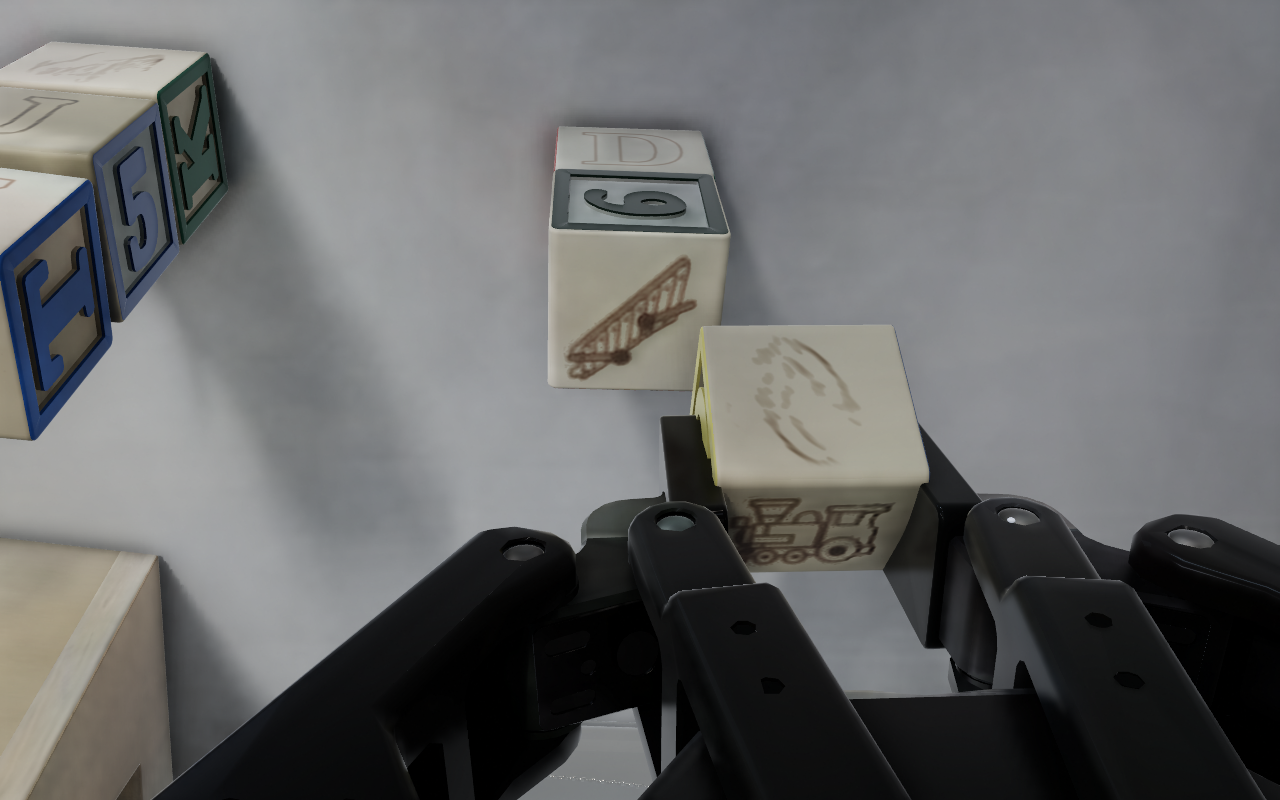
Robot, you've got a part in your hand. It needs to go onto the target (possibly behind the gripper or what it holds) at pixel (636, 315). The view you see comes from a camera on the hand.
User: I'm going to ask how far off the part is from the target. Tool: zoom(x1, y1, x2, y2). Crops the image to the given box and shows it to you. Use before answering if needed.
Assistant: zoom(370, 0, 1070, 700)
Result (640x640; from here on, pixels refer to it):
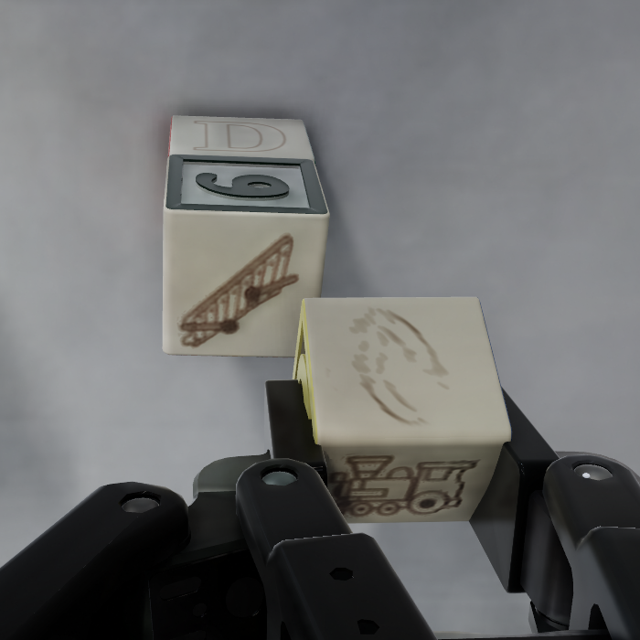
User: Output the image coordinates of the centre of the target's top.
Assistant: [243, 288]
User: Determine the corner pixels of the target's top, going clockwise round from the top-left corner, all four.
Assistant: [163, 208], [331, 214], [315, 360], [162, 356]
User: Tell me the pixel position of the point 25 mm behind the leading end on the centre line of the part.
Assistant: [397, 464]
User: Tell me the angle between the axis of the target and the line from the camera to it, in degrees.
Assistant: 27.7°
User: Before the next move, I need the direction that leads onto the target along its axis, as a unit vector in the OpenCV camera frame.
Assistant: [-0.04, -0.53, 0.84]
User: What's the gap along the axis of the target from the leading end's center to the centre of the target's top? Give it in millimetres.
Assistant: 12 mm
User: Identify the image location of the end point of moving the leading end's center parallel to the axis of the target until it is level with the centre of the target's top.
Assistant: [368, 312]
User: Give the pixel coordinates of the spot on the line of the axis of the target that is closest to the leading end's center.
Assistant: [246, 320]
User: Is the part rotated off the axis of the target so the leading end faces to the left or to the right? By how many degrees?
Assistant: Right, 4.4°
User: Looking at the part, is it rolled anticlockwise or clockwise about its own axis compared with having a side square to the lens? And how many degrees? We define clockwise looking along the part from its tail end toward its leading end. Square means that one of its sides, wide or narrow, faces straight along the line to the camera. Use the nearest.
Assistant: Clockwise, 13.7°
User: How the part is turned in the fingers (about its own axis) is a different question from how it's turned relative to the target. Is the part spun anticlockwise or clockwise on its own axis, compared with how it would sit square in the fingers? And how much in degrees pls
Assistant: Clockwise, 0.9°
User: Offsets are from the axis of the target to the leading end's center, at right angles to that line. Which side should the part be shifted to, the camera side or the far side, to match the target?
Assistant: The camera side, 10 mm.
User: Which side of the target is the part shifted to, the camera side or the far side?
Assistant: The far side, 10 mm.
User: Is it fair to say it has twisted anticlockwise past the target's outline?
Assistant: Yes
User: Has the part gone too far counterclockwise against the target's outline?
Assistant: Yes
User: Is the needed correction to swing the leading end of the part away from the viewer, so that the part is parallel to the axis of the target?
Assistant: Yes
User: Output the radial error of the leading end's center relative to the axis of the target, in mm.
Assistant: 25 mm
